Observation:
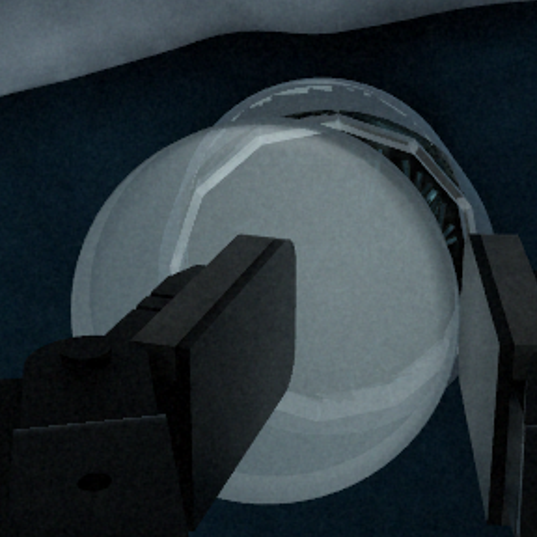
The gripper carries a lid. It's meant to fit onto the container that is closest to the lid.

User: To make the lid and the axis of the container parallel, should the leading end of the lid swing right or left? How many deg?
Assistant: Left, 4 degrees

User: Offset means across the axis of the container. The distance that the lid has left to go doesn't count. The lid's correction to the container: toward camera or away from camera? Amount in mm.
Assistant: Toward camera, 2 mm.

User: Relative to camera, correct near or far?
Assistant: Near

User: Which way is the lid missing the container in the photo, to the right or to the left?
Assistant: It's missing it to the left.

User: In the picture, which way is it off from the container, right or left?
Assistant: left

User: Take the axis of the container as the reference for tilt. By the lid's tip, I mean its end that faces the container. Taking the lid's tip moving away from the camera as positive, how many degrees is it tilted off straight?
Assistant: 7°

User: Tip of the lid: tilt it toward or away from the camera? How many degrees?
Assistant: Toward, 7°

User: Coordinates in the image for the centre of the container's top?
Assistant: (329, 275)

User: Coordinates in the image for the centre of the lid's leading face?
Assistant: (271, 299)

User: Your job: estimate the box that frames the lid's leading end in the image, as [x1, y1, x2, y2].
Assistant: [90, 117, 454, 476]

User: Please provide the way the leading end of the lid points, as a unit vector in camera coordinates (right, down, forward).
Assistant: [0.02, -0.12, 0.99]

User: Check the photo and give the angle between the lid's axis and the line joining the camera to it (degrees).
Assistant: 13 degrees

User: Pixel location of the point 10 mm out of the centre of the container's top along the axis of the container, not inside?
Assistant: (331, 296)

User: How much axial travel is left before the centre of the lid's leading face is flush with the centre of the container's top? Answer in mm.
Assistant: 5 mm

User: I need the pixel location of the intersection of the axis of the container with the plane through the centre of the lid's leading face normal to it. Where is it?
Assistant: (330, 286)

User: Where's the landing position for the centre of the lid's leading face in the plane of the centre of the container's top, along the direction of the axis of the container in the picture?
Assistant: (272, 288)
